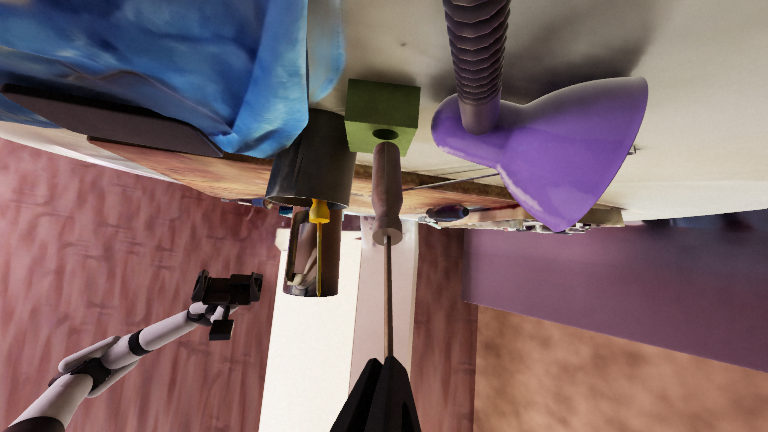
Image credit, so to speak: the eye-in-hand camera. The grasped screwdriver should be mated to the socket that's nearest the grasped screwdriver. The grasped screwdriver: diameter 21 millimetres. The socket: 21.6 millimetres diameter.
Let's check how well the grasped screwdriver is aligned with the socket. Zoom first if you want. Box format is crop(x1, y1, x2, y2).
crop(310, 120, 440, 250)
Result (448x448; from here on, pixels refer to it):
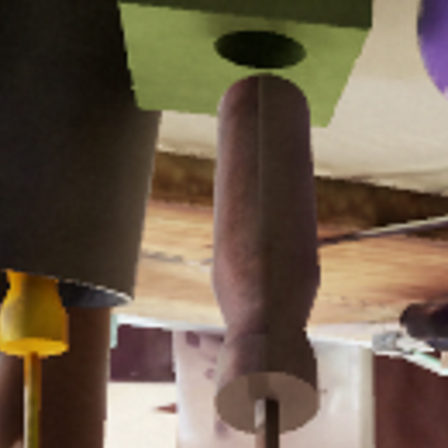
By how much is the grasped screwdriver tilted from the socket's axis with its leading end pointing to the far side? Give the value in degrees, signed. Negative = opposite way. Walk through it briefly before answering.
If it were straight, the grasped screwdriver would be seen about 70° from end-on
It's seen about 35° from end-on
Its tail end leans 70 - 35 = 35° to the near side, so its leading end points to the far side
Answer: 35
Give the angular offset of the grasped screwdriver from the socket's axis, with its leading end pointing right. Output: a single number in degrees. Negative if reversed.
-3
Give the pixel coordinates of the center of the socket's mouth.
(260, 50)
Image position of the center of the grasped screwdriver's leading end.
(263, 102)
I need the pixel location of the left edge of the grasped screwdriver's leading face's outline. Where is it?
(225, 100)
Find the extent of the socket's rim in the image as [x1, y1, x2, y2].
[214, 30, 306, 69]
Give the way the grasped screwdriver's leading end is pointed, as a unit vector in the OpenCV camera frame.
[0.00, -0.75, 0.66]
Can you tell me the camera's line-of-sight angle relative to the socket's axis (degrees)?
67
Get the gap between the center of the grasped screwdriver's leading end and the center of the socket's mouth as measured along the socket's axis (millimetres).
12.5
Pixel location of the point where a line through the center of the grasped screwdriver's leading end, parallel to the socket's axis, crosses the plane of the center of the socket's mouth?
(268, 51)
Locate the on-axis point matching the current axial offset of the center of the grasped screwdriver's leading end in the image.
(255, 102)
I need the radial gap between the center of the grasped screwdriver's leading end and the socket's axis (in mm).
1.9
